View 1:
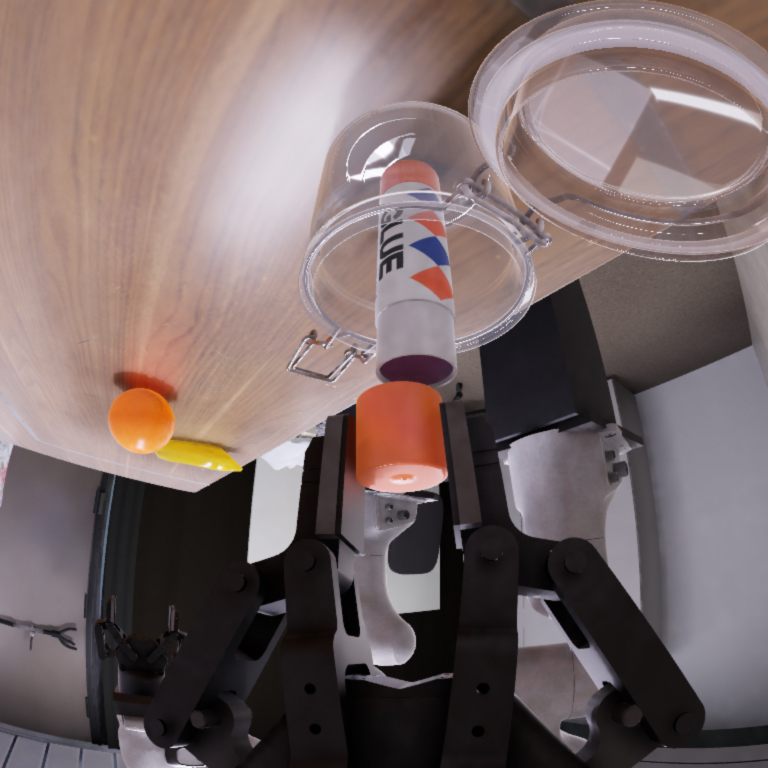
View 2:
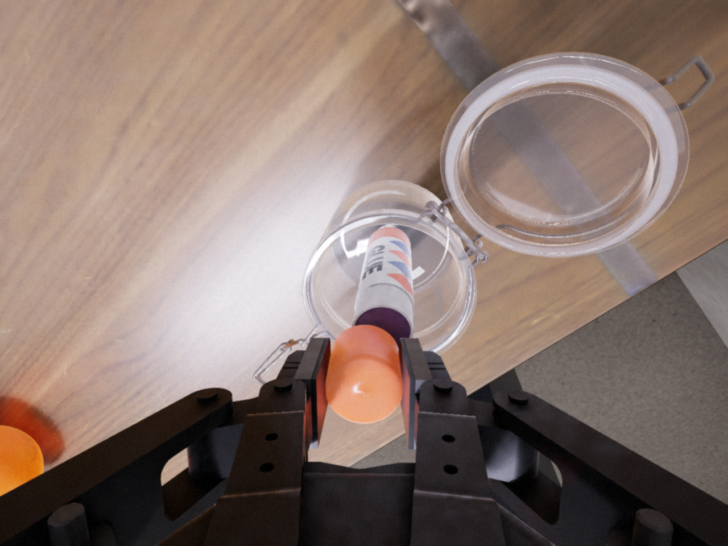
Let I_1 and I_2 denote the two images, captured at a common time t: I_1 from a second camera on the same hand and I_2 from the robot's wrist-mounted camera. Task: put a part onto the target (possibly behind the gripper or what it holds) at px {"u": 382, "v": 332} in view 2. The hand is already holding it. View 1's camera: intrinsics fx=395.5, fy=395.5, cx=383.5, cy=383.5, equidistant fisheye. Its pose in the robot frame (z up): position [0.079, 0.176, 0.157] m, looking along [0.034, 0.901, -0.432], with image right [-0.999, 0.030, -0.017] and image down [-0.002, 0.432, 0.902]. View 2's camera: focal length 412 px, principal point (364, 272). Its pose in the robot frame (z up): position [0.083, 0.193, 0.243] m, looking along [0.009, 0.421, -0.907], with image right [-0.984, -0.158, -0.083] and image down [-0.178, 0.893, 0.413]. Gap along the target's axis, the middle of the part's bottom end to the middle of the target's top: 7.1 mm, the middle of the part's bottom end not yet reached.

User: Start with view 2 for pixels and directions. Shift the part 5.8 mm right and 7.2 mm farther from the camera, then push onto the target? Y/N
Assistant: No. That move goes the wrong way. Swing the part's rear end 3 degrees left and 8 degrees farther from the camera, pivoting on its leading end. Shift the part 5.8 mm right and 7.2 mm closer to the camera. Then push it straight on.
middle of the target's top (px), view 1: (416, 373)
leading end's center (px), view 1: (399, 404)
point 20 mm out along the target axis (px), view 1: (417, 436)
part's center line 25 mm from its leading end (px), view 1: (402, 480)
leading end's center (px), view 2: (364, 356)
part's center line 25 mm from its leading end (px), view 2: (363, 392)
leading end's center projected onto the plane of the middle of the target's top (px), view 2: (366, 345)
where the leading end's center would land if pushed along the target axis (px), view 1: (399, 384)
